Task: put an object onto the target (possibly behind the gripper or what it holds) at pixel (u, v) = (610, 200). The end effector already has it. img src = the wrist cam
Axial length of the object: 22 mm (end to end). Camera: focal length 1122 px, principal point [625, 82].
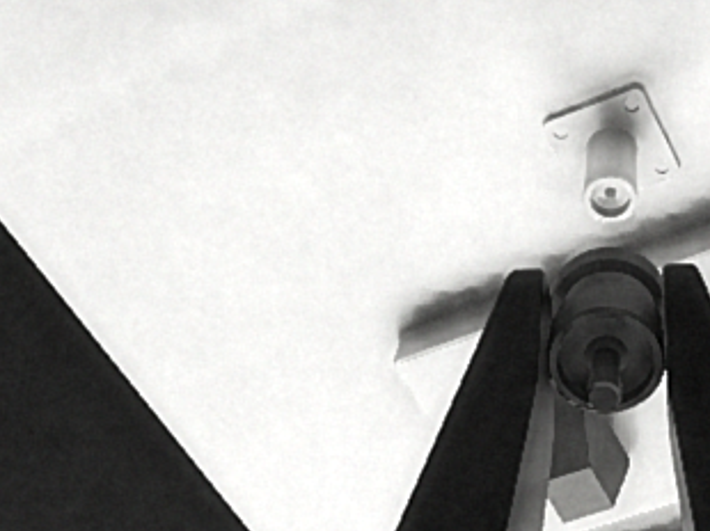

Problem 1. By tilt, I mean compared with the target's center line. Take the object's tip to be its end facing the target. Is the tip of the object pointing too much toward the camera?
No
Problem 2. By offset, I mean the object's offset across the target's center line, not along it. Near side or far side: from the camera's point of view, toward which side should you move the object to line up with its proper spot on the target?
Far side
